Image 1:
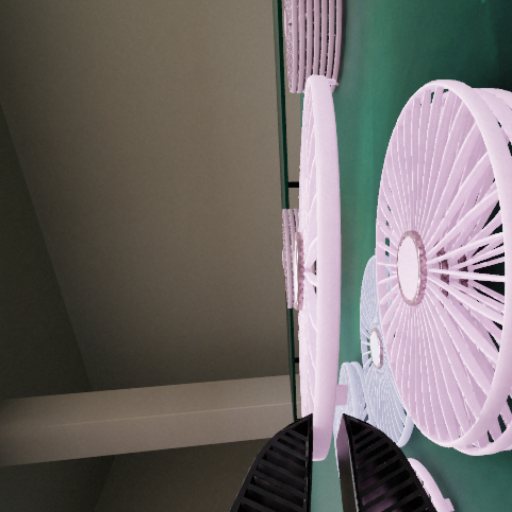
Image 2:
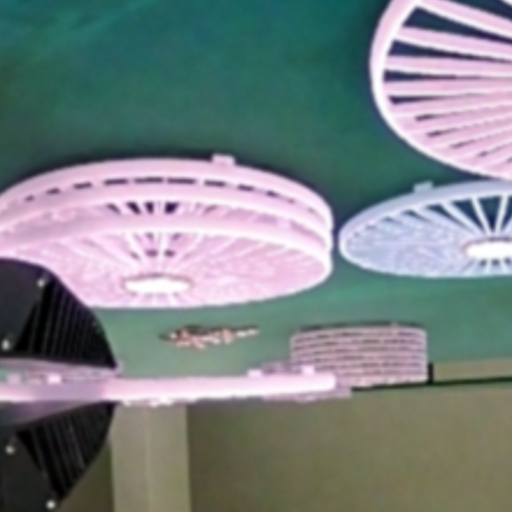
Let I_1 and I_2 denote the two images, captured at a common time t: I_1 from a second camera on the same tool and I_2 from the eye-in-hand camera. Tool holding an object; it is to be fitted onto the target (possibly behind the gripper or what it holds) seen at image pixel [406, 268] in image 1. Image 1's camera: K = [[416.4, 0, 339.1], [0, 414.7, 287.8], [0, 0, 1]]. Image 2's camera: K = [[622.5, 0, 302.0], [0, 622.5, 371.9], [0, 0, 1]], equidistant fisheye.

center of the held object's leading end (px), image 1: (325, 271)
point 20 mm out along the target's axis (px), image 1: (359, 270)
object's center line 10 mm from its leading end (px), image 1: (300, 271)
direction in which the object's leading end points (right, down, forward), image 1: [0.99, 0.00, 0.13]
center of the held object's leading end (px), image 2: (157, 371)
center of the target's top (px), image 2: (157, 288)
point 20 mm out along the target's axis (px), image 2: (157, 336)
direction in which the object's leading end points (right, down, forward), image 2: [-0.03, -1.00, 0.00]
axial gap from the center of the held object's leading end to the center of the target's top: 34.0 mm
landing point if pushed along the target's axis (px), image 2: (156, 288)
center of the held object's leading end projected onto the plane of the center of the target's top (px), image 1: (406, 267)

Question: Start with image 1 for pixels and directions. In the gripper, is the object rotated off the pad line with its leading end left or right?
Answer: right

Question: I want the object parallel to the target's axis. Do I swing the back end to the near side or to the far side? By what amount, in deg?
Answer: near side, 1°

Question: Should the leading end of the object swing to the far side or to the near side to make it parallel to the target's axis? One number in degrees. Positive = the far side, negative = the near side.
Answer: 1

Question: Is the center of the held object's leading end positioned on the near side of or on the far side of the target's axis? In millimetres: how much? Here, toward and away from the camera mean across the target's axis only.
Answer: near side, 0.1 mm

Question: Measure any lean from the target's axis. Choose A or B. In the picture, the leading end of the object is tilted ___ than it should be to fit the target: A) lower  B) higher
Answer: A
